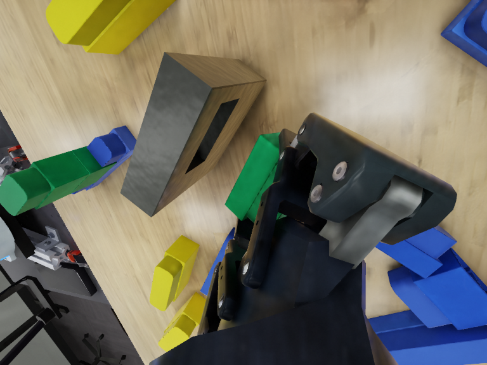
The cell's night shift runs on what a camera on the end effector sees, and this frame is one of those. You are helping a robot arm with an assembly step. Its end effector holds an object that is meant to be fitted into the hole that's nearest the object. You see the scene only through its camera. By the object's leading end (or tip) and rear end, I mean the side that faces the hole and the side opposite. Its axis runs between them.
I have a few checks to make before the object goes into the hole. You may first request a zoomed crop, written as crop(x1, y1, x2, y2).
crop(140, 70, 330, 260)
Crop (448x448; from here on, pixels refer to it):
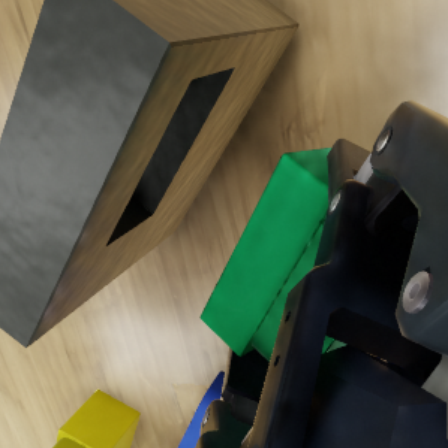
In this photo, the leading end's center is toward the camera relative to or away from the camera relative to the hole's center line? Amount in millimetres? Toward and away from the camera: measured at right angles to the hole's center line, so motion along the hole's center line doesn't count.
Toward, 0.6 mm
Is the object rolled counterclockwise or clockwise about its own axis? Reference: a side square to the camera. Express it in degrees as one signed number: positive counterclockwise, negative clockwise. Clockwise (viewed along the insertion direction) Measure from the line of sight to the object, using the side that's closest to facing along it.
31
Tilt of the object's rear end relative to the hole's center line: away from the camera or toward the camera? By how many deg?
Toward, 19°
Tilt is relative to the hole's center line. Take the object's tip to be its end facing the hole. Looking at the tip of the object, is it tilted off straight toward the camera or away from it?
Away
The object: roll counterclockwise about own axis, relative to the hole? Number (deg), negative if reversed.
1
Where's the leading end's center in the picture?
(266, 234)
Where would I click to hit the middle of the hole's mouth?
(168, 159)
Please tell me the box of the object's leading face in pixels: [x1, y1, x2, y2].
[198, 146, 338, 318]
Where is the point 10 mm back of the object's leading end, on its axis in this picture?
(289, 254)
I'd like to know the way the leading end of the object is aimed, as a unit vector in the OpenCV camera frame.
[-0.69, -0.62, 0.36]
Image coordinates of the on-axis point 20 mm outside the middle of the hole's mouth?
(218, 197)
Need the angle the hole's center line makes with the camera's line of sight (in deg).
75°
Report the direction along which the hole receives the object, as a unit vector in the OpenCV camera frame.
[-0.79, -0.61, 0.03]
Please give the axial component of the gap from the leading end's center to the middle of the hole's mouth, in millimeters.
39.5 mm
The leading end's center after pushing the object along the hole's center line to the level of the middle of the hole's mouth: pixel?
(167, 159)
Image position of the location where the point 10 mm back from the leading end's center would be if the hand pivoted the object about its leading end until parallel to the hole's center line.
(291, 254)
